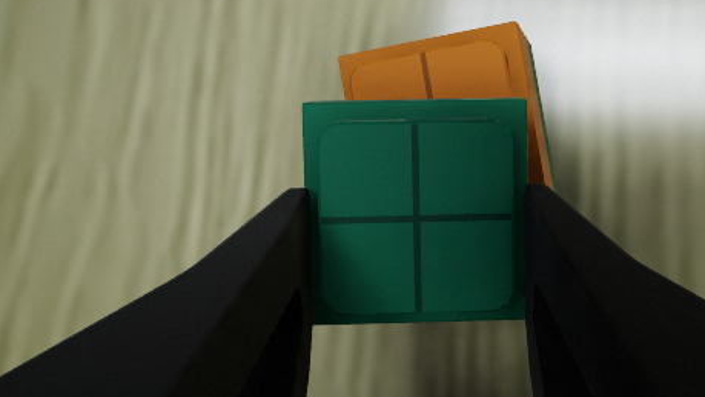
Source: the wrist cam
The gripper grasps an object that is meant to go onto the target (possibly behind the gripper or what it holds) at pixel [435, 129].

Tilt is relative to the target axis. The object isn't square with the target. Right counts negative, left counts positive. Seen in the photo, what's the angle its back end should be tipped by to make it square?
12°

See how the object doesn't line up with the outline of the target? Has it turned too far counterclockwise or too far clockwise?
clockwise

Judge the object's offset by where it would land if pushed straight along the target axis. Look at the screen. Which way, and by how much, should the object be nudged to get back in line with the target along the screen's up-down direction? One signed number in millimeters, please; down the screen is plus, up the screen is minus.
-12 mm

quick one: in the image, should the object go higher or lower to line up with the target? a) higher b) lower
a

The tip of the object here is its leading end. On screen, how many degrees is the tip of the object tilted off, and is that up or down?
6°, up

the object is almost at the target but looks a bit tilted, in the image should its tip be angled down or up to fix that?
its tip should be angled down.

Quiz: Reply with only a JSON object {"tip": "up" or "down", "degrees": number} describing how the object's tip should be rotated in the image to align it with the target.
{"tip": "down", "degrees": 6}
